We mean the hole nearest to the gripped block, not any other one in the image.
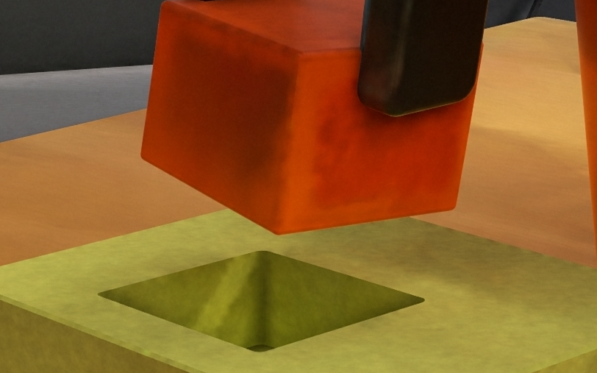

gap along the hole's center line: 17 mm
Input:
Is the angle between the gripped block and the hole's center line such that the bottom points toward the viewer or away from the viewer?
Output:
away
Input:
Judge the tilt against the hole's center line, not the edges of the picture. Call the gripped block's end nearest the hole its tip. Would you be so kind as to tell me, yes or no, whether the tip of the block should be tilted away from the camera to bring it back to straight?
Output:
No
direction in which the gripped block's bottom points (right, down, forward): [-0.11, 0.93, 0.36]
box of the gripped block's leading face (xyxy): [137, 138, 458, 239]
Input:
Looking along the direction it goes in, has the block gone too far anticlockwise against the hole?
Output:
No
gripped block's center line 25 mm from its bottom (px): [316, 34]
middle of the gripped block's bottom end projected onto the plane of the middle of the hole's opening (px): [294, 284]
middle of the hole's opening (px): [260, 297]
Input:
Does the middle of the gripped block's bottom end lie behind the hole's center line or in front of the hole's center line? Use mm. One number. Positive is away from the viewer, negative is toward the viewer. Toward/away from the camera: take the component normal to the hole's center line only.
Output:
7
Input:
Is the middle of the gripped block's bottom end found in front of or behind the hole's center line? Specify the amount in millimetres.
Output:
behind, 7 mm
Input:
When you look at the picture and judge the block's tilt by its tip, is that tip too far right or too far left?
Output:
The tip is too far left.
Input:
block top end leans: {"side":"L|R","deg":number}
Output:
{"side":"R","deg":6.4}
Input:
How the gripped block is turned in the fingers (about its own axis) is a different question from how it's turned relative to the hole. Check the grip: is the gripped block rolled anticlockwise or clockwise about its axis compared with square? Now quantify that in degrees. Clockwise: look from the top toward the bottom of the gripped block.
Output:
clockwise, 9.6 deg
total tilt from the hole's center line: 7.3 deg
